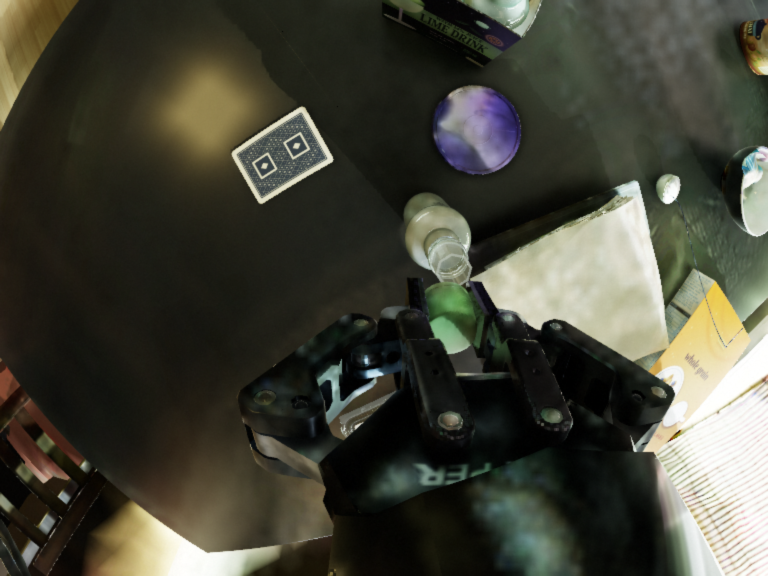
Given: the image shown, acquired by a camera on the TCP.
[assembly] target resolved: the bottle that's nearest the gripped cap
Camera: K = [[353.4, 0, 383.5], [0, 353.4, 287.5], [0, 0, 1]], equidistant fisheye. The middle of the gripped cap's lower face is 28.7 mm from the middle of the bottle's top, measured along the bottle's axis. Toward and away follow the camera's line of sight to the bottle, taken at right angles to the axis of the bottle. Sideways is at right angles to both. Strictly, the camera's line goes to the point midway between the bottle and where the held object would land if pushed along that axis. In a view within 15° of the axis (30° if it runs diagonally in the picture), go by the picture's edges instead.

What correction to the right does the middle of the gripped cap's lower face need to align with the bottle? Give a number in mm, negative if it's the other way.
+10.7
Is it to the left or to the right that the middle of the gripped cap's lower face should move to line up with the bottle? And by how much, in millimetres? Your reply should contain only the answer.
Right, 10.7 mm
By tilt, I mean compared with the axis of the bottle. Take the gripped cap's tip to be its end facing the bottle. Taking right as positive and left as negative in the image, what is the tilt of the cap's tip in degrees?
5°
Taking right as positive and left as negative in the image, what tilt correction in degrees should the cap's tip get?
-5°
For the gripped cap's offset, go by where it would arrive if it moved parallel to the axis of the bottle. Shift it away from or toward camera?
Toward
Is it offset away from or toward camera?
Away
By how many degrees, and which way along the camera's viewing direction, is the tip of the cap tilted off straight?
10° toward the camera
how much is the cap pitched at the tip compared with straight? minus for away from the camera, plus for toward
+10°
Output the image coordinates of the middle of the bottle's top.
[454, 270]
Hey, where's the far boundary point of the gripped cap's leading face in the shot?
[452, 321]
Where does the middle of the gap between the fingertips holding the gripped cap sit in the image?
[442, 298]
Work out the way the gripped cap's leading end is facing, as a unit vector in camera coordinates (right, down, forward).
[0.03, -0.56, 0.83]
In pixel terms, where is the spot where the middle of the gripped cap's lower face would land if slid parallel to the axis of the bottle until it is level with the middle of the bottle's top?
[437, 280]
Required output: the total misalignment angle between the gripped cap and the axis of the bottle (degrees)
11 degrees
